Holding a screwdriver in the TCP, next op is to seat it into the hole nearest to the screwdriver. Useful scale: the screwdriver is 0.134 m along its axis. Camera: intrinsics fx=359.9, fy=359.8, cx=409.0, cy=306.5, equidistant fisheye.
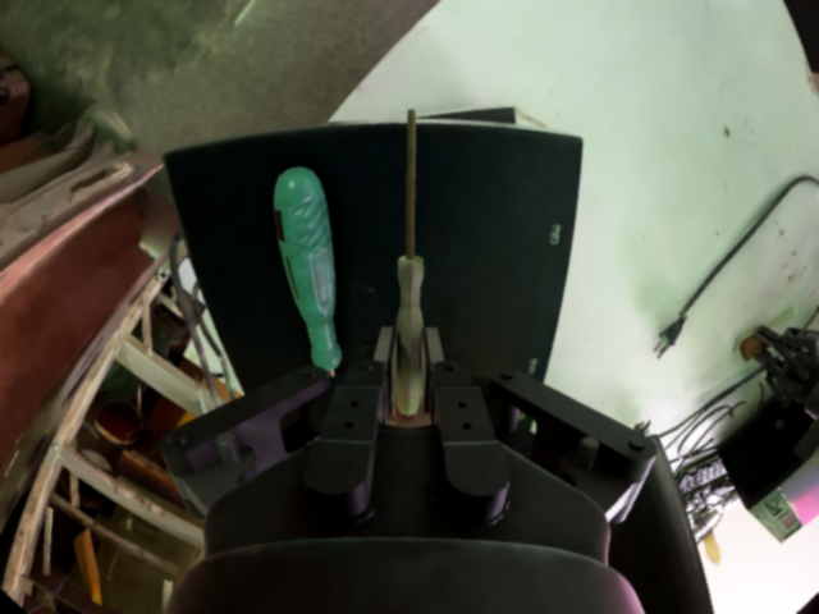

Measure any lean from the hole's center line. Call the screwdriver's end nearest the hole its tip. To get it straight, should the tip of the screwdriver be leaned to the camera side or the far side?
Lean it 9° to the far side.
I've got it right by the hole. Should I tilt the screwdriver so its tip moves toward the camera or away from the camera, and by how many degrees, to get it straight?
Tip away from the camera, 9°
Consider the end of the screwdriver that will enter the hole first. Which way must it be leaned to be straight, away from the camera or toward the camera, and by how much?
Away from the camera, 9°
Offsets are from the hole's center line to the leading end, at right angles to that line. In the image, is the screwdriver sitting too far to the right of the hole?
Yes
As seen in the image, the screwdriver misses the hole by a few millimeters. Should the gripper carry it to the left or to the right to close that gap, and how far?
To the left, 1.6 mm
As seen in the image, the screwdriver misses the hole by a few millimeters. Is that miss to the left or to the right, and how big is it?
To the right, 1.6 mm
